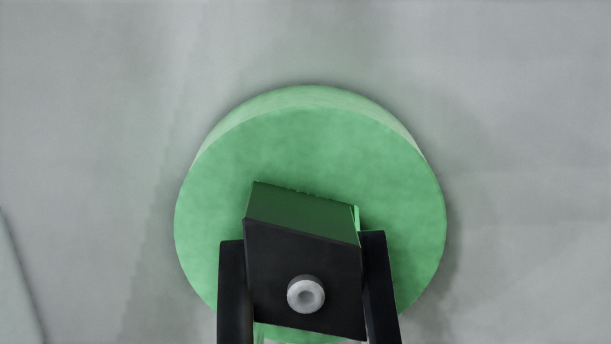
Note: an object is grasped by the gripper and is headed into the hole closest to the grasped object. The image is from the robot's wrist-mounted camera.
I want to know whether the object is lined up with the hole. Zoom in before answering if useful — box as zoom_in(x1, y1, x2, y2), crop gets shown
zoom_in(200, 94, 450, 344)
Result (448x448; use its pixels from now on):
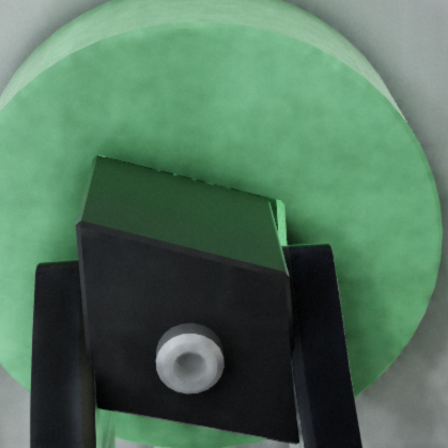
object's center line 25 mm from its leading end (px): (193,340)
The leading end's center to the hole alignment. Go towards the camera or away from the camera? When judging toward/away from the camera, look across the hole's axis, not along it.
away
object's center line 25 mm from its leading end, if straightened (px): (193,358)
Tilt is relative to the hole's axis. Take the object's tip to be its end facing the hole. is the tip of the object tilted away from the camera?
yes
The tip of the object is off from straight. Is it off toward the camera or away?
away
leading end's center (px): (190,252)
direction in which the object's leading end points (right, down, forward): [-0.01, -0.30, 0.95]
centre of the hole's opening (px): (198,259)
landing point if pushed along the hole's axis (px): (190,244)
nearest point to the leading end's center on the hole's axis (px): (198,268)
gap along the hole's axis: 3 mm
